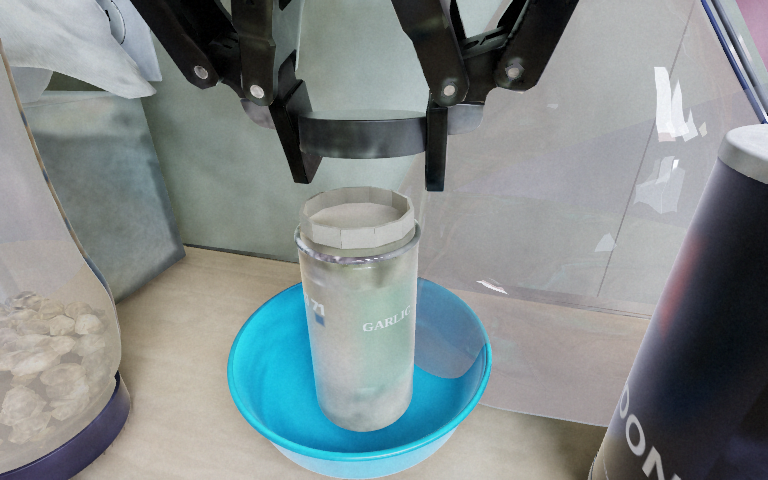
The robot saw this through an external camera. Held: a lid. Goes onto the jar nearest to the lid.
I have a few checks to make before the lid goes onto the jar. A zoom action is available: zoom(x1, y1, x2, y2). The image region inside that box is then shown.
zoom(220, 60, 440, 280)
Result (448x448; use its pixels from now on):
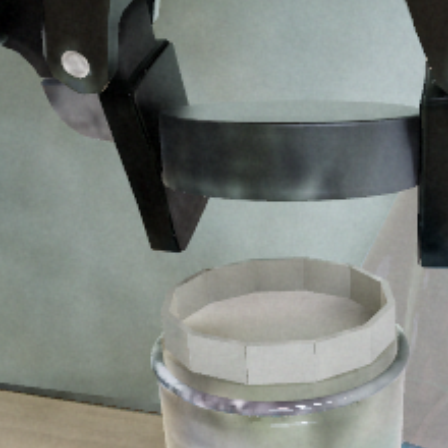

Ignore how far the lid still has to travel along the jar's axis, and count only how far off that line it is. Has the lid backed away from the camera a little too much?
Yes

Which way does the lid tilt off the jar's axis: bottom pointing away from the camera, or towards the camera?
Towards

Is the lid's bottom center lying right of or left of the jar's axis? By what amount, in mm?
Right, 3.9 mm

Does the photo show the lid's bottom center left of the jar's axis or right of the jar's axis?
Right

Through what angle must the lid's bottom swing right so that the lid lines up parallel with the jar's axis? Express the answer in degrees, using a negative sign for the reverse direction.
1

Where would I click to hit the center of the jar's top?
(279, 295)

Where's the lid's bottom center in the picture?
(294, 177)

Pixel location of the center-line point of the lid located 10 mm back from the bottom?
(293, 122)

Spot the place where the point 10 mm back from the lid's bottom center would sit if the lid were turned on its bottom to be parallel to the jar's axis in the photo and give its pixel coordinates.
(293, 123)

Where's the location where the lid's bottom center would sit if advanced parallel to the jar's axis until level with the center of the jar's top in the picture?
(298, 269)
